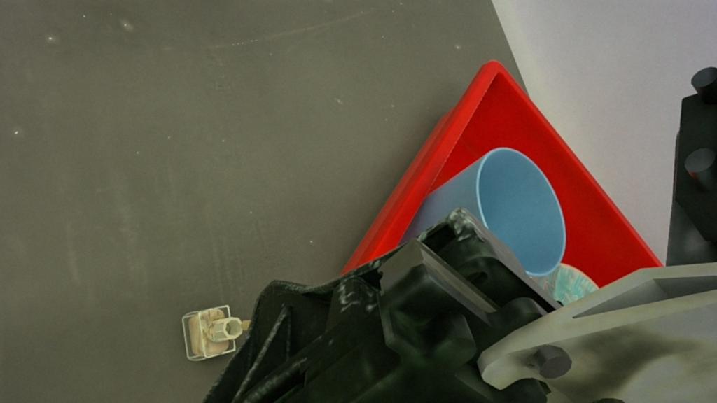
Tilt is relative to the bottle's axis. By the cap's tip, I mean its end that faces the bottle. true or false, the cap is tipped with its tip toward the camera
true
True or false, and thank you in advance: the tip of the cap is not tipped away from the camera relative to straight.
True
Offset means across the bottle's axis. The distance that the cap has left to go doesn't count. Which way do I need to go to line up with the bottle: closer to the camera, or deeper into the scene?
Deeper into the scene.
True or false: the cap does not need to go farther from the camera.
False
